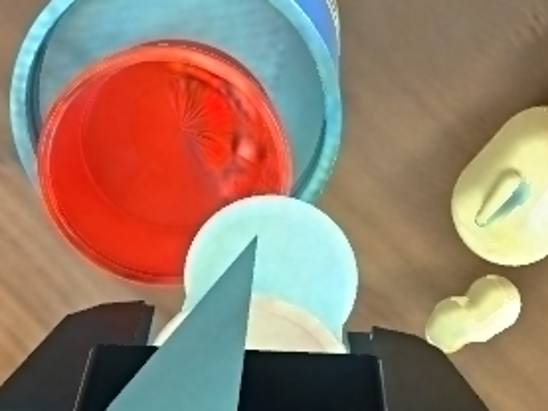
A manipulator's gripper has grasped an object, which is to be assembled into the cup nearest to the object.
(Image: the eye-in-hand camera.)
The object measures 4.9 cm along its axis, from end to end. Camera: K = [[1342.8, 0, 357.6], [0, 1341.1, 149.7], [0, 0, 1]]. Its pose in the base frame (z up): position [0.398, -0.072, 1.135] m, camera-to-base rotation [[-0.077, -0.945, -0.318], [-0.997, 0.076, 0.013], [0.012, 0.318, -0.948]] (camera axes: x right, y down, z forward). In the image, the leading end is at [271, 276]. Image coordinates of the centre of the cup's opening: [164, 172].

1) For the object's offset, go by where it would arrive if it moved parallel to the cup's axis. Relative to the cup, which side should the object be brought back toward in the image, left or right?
Left
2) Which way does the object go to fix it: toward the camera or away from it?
Toward the camera, 4.2 mm.
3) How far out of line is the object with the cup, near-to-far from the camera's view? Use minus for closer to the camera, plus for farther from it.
+4.2 mm
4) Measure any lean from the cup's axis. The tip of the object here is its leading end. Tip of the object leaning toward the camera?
No
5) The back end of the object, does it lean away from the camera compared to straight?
No
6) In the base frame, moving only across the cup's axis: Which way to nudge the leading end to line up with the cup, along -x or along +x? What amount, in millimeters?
+x, 11.4 mm
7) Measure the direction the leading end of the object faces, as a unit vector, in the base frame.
[-0.08, -0.01, -1.00]
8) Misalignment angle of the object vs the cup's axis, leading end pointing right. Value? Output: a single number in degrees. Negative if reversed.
1.9
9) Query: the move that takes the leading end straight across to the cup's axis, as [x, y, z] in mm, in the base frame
[11.4, 20.2, 0.0]
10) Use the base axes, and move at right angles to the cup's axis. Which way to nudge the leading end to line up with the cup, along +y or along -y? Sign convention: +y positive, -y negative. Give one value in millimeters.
20.2
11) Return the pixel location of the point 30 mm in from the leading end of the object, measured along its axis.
[258, 343]
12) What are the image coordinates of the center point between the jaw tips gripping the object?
[250, 360]
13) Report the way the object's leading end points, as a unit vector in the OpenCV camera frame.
[0.00, -0.24, 0.97]
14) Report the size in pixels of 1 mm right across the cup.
5.4
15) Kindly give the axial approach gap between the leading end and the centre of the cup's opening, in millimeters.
25.8 mm
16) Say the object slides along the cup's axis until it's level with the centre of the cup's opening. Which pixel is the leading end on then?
[278, 220]
